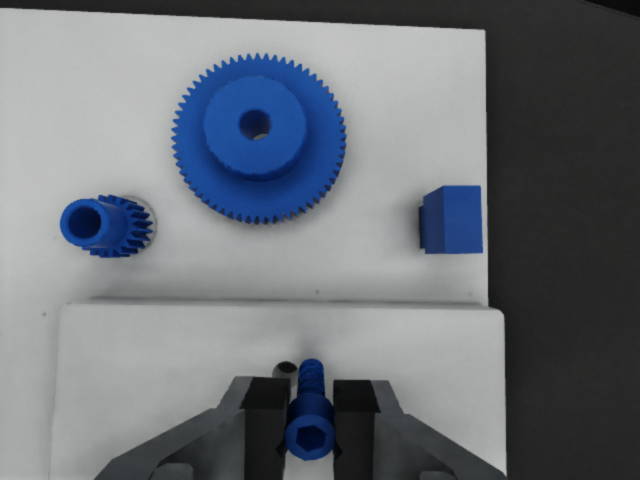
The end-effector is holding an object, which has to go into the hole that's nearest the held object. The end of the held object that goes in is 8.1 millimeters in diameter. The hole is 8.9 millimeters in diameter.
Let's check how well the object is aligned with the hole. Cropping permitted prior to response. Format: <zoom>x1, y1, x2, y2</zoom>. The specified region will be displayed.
<zoom>240, 320, 380, 460</zoom>
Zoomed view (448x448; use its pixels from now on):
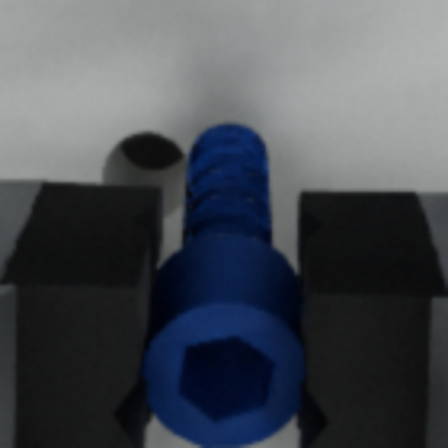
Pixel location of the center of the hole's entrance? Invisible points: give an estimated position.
[146, 177]
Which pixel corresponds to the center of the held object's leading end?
[228, 156]
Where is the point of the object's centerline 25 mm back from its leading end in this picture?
[225, 344]
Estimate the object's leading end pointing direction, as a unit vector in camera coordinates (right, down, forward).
[-0.02, -0.17, 0.99]
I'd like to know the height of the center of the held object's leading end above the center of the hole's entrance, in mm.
2.5 mm
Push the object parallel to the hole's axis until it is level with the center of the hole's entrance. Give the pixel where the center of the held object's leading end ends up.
[227, 147]
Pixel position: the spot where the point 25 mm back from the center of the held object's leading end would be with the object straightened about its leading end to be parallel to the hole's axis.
[229, 274]
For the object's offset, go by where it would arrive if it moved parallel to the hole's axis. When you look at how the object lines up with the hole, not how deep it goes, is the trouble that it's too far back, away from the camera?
No
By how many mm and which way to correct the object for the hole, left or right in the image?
8.2 mm left
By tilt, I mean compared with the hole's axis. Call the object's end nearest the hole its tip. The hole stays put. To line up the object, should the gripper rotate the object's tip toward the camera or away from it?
Rotate the tip 13° away from the camera.
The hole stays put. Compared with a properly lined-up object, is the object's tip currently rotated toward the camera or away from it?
The tip is rotated 13° toward the camera.
